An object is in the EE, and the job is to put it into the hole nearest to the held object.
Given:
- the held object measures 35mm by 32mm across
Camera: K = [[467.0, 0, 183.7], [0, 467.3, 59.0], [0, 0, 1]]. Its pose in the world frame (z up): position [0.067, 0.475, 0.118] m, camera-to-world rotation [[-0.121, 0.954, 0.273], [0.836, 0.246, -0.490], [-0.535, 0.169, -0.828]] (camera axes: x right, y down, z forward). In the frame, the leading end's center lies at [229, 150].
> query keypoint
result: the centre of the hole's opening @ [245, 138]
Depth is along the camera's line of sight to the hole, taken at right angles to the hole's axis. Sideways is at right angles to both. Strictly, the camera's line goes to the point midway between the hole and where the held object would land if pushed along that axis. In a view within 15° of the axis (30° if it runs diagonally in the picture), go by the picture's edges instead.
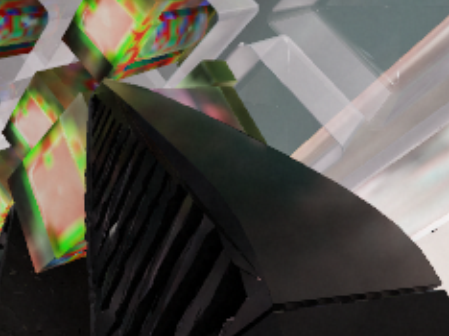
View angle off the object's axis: 37°
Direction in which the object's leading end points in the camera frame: [0.67, 0.02, 0.74]
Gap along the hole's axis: 10.6 mm
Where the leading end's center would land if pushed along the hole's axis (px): [246, 138]
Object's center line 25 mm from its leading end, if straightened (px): [177, 188]
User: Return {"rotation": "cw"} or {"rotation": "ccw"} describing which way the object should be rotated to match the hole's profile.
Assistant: {"rotation": "ccw"}
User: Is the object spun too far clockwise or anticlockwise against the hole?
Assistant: clockwise
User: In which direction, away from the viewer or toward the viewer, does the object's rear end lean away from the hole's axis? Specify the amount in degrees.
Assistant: 1° away
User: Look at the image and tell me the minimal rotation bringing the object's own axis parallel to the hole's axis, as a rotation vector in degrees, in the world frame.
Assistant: [-12, 8, 0]
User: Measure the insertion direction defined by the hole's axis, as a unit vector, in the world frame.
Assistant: [0.00, 0.00, -1.00]
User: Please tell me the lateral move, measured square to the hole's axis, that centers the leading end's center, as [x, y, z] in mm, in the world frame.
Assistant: [0.3, -0.3, 0.0]
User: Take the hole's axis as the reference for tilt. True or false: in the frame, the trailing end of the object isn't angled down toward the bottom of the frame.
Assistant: True
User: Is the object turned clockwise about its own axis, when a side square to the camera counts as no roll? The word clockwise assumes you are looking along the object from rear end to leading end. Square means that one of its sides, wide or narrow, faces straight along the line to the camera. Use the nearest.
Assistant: No
